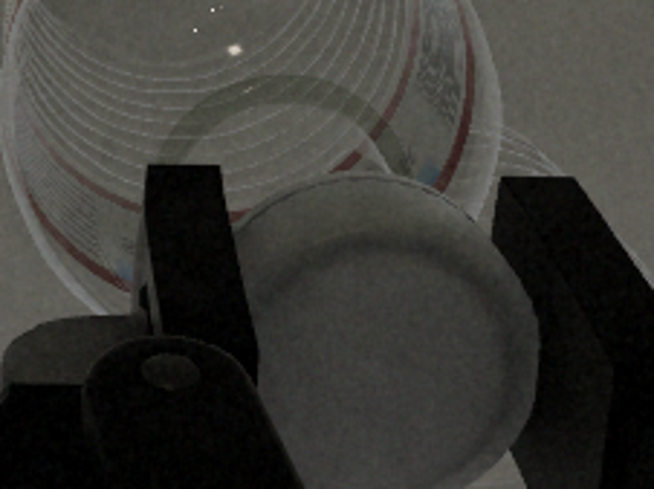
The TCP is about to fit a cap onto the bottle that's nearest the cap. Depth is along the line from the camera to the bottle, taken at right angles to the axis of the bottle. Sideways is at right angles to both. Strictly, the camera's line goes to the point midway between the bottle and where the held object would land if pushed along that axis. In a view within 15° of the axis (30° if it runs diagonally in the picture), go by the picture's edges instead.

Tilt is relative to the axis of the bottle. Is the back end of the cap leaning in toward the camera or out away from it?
toward

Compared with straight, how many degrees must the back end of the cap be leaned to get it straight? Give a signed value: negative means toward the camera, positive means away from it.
+4°

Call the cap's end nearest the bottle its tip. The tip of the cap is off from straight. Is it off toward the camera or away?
away

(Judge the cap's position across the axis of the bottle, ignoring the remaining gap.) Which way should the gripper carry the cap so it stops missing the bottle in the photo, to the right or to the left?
It should carry it to the left.

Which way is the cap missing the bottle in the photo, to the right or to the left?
It's missing it to the right.
